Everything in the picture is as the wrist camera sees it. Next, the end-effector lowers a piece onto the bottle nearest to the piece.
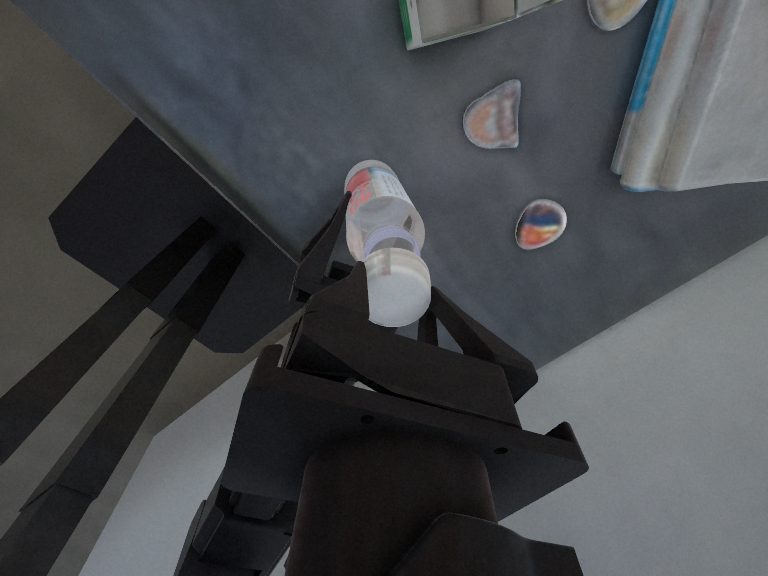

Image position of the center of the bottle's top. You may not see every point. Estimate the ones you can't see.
(393, 261)
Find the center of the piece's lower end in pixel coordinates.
(392, 278)
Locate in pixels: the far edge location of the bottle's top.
(399, 284)
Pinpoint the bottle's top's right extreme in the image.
(420, 253)
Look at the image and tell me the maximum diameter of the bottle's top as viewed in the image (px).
55
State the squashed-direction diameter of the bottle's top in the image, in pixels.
49
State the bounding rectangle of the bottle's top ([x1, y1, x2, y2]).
[365, 235, 420, 285]
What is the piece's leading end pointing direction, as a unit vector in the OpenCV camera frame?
[0.01, -0.60, 0.80]
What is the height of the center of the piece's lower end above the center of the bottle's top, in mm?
22.3
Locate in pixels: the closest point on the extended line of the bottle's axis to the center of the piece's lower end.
(398, 278)
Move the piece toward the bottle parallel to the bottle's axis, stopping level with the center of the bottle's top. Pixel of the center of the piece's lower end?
(388, 261)
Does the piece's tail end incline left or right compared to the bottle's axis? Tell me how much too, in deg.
7.9° left
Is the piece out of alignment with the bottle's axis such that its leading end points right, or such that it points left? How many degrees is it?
7.9° right
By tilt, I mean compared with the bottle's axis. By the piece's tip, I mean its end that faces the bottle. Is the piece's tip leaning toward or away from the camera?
It's leaning toward the camera.
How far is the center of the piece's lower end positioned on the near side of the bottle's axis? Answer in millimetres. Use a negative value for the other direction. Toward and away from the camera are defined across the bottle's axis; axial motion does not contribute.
0.9
